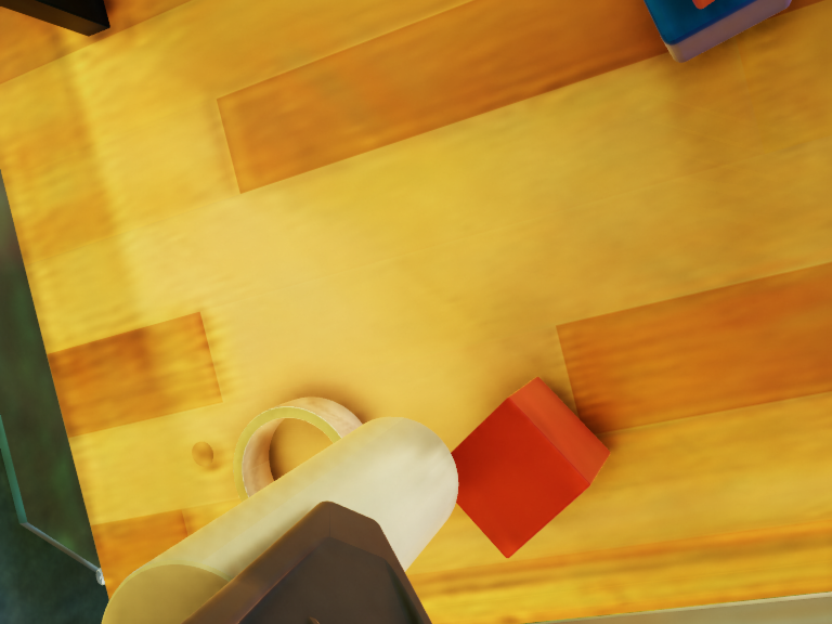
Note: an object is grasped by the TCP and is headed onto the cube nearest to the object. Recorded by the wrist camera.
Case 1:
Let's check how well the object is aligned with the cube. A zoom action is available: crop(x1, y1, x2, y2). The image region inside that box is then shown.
crop(250, 174, 700, 624)
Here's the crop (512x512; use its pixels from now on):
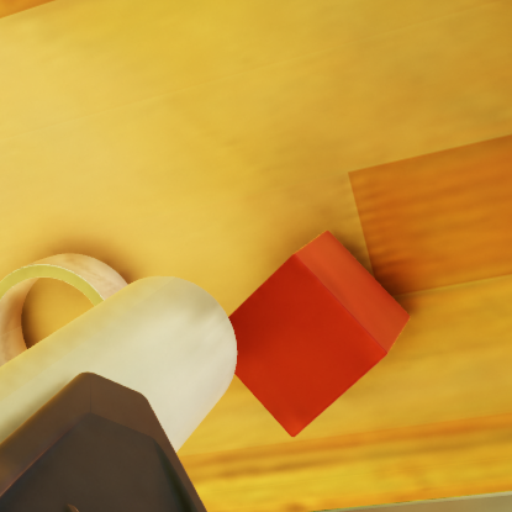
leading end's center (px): (168, 345)
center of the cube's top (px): (292, 347)
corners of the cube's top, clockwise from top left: (202, 340), (292, 252), (389, 354), (292, 440)
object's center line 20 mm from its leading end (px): (133, 377)
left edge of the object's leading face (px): (100, 340)
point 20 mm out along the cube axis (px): (264, 374)
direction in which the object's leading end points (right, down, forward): [0.29, -0.11, 0.95]
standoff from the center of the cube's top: 21 mm
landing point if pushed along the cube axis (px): (204, 320)

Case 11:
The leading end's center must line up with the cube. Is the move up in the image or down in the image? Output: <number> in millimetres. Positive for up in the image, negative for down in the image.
-4

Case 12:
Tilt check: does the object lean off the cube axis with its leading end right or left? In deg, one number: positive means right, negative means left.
-4

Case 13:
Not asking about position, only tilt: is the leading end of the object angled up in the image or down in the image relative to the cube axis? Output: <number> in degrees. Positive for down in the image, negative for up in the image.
-1
